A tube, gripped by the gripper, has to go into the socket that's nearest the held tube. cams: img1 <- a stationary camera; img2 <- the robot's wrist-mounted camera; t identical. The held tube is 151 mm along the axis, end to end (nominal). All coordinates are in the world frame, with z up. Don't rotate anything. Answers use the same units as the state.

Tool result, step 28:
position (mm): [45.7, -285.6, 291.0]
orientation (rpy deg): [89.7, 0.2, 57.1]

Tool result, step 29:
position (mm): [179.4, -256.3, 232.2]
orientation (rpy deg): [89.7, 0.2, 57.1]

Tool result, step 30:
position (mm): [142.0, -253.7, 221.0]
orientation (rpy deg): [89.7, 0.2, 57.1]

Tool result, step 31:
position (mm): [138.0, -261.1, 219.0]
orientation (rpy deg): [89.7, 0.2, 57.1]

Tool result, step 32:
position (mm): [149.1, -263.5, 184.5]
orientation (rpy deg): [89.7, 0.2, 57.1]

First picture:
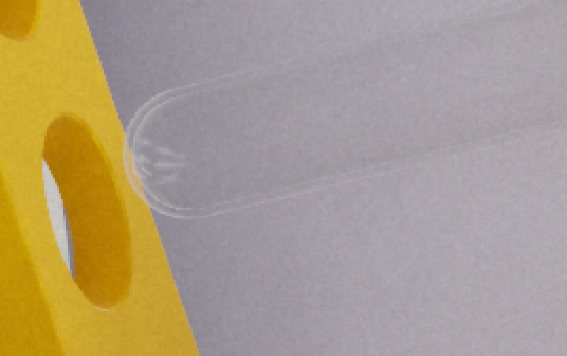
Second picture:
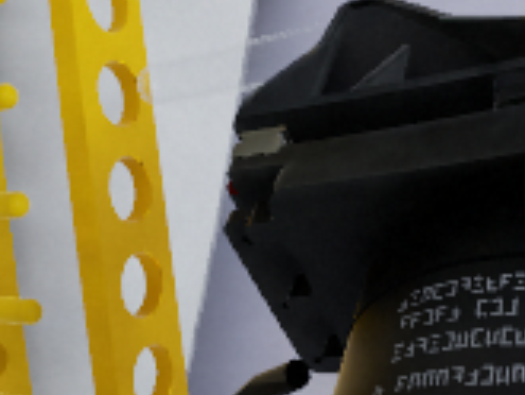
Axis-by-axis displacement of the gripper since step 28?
[103.4, 22.1, -106.5]

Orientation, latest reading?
[89.7, 0.2, 57.1]

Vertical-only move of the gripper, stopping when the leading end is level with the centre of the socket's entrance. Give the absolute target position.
[149.1, -263.5, 181.6]
